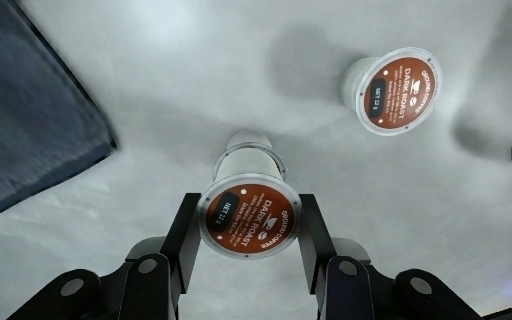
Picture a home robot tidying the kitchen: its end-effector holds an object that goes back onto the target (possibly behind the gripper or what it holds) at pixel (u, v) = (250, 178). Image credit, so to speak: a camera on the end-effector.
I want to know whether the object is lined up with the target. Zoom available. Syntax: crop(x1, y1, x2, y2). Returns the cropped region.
crop(160, 70, 330, 240)
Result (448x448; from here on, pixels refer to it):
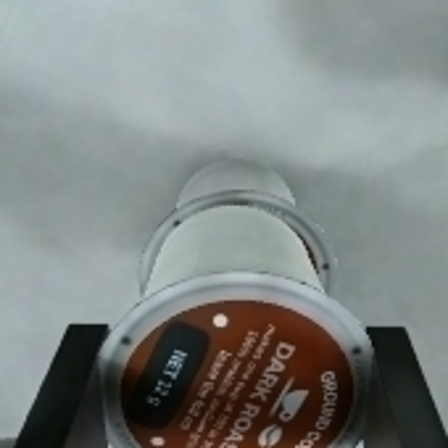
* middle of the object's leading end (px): (232, 274)
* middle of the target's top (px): (238, 285)
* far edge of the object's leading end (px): (235, 338)
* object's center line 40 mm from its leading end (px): (237, 381)
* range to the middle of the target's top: 15.5 cm
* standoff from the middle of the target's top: 5 mm
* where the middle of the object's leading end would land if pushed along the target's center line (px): (232, 264)
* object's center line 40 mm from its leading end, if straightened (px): (235, 382)
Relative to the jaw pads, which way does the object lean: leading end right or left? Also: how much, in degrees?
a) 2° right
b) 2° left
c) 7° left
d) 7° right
b
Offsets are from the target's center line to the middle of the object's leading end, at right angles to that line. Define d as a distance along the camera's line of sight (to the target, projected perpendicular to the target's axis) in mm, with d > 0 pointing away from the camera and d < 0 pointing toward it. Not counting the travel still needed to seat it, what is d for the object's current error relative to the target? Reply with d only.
-6
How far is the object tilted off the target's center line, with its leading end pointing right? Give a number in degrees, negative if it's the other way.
0
